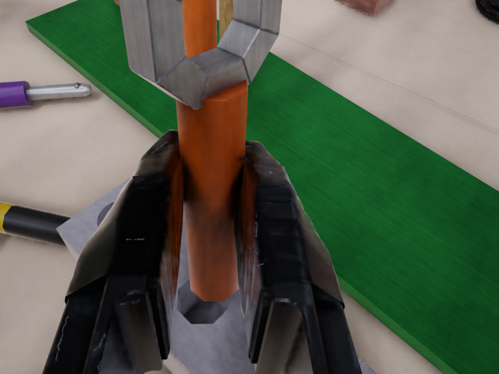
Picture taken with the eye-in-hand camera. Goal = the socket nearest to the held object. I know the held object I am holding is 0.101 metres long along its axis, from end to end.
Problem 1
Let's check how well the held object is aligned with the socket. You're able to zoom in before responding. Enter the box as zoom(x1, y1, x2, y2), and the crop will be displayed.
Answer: zoom(90, 144, 320, 374)
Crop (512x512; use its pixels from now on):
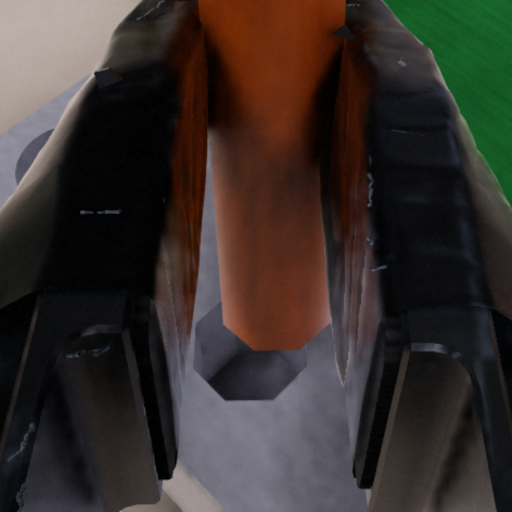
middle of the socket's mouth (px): (250, 344)
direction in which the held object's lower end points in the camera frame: [-0.05, 0.76, 0.65]
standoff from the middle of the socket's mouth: 1.82 cm
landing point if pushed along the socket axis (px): (278, 353)
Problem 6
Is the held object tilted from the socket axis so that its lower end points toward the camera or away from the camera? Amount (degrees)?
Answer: 13° toward
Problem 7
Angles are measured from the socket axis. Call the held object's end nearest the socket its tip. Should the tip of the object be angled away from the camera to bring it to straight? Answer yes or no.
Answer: yes
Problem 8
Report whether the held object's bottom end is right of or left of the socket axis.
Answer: right
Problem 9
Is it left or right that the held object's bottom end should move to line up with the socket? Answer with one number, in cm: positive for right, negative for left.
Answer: -0.43
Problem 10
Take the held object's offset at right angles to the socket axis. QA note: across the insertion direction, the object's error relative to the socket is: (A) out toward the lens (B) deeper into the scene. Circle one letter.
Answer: A
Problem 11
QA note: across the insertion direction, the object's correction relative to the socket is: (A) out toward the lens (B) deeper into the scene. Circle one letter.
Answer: B
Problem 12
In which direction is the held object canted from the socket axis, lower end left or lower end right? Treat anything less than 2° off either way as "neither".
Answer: neither
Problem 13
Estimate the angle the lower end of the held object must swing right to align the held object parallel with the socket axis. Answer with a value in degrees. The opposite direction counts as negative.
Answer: 1
